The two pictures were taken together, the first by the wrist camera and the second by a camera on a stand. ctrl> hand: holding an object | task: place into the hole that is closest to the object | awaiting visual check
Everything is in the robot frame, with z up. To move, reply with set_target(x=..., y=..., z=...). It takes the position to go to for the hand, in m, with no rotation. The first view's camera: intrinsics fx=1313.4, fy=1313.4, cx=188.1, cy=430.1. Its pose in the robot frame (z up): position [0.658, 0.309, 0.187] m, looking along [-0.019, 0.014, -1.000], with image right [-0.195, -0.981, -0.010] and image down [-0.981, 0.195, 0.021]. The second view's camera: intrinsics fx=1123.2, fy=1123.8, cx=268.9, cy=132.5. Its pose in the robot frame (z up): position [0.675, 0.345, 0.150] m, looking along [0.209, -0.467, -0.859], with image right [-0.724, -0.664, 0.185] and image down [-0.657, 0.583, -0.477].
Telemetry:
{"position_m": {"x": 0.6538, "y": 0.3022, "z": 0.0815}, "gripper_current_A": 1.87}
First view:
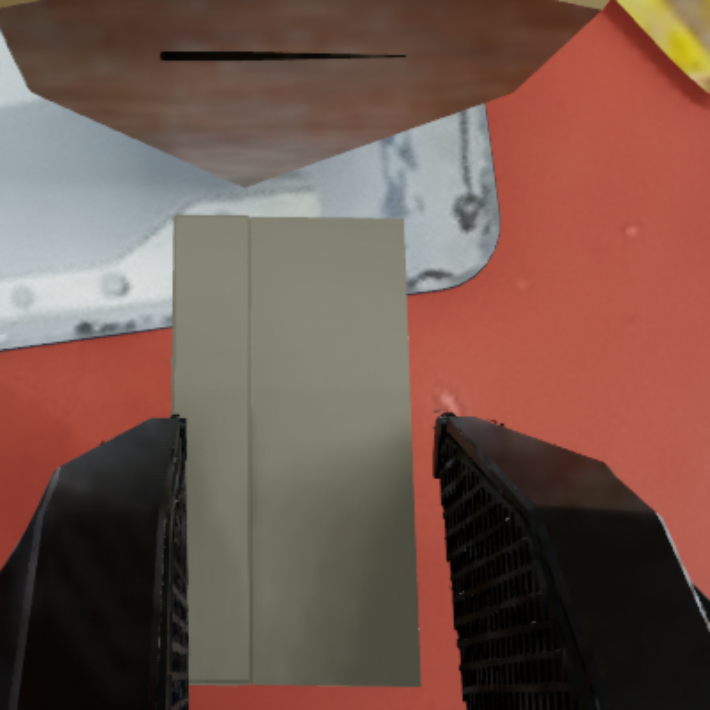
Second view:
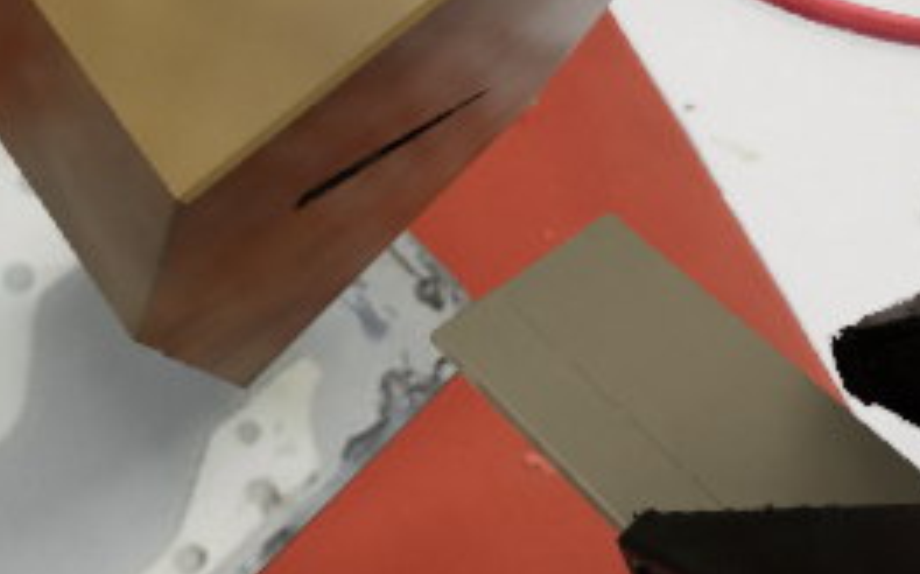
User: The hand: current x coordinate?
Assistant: 0.6538 m
